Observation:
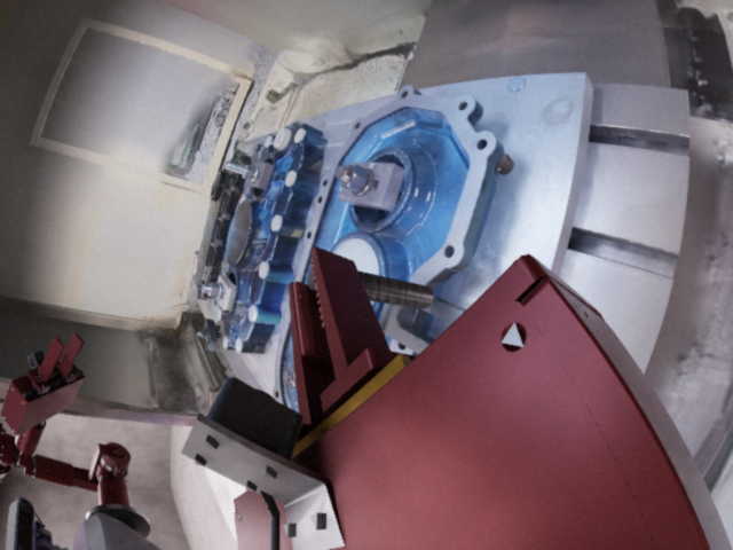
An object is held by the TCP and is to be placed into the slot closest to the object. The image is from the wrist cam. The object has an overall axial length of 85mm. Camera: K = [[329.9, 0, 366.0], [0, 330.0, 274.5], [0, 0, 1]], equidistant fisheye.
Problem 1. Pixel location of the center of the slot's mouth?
(422, 324)
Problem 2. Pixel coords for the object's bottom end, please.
(424, 297)
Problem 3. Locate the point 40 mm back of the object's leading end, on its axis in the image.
(381, 289)
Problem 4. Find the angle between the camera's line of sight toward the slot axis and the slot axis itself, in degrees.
38 degrees
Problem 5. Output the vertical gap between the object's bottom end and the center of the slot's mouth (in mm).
12.6 mm
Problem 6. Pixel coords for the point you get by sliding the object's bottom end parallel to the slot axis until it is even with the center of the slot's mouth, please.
(435, 299)
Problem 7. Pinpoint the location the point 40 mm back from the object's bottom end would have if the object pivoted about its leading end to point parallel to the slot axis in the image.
(380, 288)
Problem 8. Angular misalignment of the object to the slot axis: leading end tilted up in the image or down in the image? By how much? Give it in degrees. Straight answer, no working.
Up, 1 degree
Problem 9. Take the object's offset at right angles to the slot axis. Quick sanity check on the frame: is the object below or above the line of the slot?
Above
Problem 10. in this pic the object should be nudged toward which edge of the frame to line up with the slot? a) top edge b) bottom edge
b
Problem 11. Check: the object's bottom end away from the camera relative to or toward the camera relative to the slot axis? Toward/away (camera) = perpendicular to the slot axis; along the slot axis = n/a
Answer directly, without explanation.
Toward
